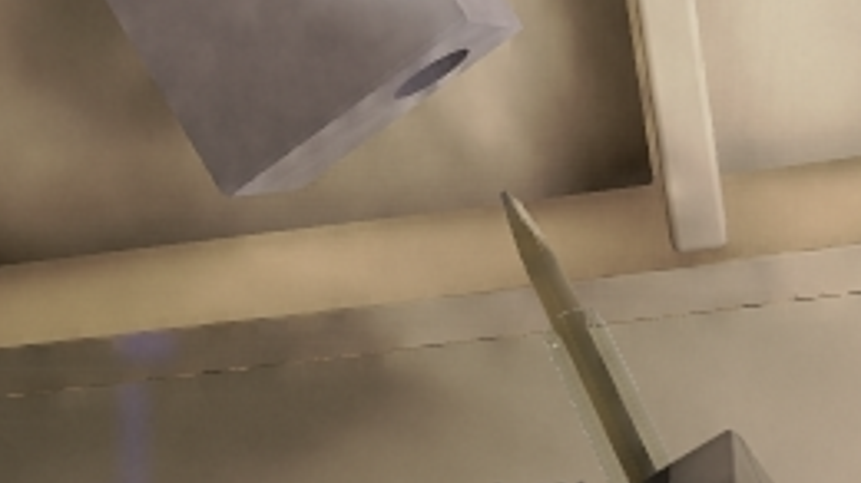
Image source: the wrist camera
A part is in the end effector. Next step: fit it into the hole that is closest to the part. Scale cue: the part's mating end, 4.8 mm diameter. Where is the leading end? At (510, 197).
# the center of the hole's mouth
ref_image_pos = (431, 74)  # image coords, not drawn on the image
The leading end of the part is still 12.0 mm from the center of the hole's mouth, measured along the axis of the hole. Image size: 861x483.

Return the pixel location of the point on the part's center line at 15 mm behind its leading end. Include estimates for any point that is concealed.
(580, 346)
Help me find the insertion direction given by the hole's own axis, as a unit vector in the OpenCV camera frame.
[-0.52, -0.82, 0.23]
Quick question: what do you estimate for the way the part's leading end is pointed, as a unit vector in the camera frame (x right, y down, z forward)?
[-0.33, -0.70, 0.64]
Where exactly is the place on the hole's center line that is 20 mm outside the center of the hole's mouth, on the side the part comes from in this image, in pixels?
(563, 281)
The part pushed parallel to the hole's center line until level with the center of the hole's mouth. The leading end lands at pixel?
(431, 74)
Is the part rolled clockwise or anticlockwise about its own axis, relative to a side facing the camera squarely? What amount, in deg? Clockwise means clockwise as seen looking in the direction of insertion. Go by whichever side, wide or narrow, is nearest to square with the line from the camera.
18° anticlockwise
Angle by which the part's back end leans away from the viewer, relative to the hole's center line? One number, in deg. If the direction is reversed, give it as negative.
-27
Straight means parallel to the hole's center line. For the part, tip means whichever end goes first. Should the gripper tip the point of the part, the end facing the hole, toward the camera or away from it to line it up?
Toward the camera
